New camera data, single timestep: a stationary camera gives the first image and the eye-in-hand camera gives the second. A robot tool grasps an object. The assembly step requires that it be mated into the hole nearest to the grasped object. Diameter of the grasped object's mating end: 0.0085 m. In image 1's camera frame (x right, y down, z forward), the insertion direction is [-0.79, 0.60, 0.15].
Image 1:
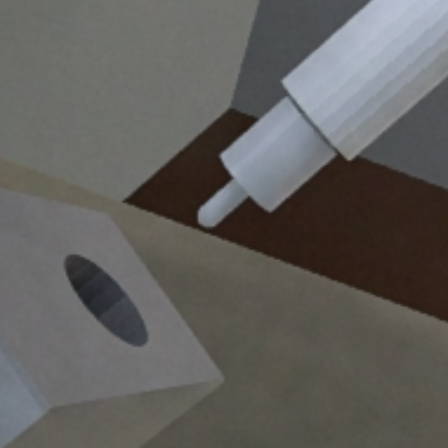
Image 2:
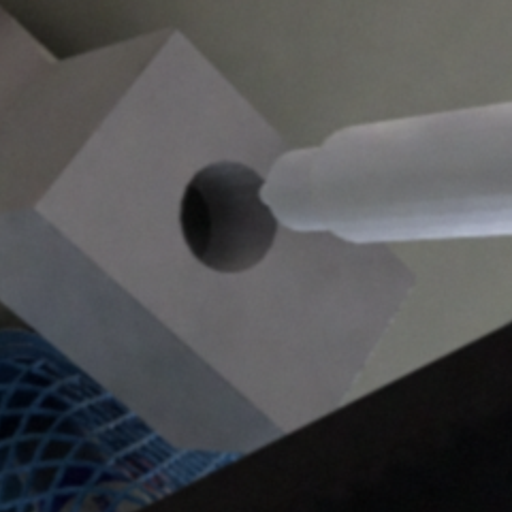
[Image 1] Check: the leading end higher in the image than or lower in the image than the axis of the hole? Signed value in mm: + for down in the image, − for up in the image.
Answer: -0.1
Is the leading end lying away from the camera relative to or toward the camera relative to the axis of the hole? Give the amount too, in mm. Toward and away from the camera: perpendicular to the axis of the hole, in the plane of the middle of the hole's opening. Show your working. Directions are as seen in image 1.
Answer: Image 1: leading end at (200, 223), hole at (107, 300)
Image 2: leading end at (264, 194), hole at (229, 216)
Let g be the gap along the axis, d the offset away from image 1's camera, and s the offset downward in image 1
s ≈ -0.1 mm
In image 1 it looks 13.8 mm out along the axis: 0.94 g + 0.34 d = 13.8
In image 2 it looks 4.1 mm out along the axis: 0.54 g - 0.73 d + 0.42 s = 4.1
Solving: g = 13.2 mm, d = 4.1 mm
=> 4.1 mm away
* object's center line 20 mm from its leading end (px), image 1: (329, 109)
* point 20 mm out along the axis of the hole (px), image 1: (240, 192)
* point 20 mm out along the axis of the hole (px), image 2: (330, 204)
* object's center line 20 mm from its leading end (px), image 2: (370, 183)
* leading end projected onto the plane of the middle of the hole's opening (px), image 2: (200, 203)
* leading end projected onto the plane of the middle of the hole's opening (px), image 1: (116, 291)
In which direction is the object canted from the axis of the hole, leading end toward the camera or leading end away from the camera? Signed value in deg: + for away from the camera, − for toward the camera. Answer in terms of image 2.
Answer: 2
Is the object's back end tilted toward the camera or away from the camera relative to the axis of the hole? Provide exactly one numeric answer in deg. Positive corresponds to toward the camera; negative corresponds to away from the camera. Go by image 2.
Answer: 2
